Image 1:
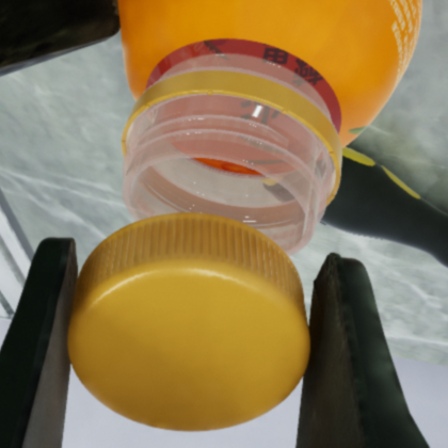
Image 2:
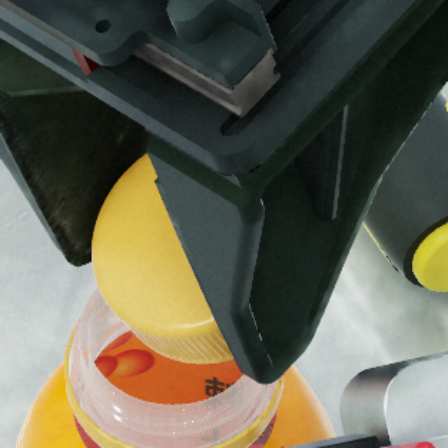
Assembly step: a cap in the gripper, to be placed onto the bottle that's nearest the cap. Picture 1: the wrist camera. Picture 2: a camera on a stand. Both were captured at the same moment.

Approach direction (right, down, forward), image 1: [0.24, -0.80, 0.54]
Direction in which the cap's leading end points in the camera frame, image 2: [0.43, 0.40, 0.81]
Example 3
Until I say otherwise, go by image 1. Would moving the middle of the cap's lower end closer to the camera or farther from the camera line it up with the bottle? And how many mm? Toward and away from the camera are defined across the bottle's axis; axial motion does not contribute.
Closer, 10.8 mm
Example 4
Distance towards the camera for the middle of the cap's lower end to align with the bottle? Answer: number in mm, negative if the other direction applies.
+10.8
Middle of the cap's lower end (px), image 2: (219, 258)
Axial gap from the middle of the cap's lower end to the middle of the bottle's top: 12.8 mm
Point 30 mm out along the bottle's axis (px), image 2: (171, 234)
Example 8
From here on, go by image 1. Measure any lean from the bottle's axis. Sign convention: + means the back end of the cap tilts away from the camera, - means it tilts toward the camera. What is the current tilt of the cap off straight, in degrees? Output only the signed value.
-23
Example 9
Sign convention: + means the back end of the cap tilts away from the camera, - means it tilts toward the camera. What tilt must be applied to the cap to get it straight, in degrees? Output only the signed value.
+23
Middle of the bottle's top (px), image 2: (173, 331)
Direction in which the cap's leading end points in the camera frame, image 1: [0.04, -0.56, 0.83]
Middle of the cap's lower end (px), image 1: (188, 303)
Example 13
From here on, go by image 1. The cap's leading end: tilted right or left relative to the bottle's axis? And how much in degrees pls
Left, 9 degrees
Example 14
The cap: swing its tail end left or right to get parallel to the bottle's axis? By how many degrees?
Left, 9 degrees
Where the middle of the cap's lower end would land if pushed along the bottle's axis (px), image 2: (219, 299)
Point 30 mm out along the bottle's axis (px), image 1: (175, 379)
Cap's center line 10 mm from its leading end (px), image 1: (187, 345)
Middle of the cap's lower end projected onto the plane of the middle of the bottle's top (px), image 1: (203, 243)
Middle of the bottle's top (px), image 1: (215, 214)
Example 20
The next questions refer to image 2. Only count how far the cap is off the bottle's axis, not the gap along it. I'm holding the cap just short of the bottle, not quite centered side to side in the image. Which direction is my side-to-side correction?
Leftward.
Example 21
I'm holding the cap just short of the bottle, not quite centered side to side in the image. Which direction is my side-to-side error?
Rightward.
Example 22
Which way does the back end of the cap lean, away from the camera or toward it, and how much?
Toward the camera, 10 degrees.
